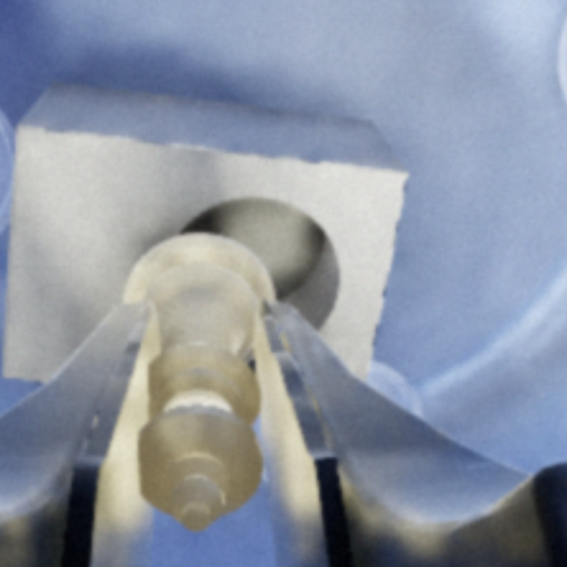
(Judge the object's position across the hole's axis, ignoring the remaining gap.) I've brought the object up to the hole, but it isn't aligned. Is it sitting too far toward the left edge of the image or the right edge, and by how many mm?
The left edge, 9.2 mm

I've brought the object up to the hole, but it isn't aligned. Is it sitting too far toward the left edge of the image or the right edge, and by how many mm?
The left edge, 9.2 mm

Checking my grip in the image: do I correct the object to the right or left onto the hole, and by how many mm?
Right, 9.2 mm

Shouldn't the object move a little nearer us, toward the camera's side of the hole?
Yes
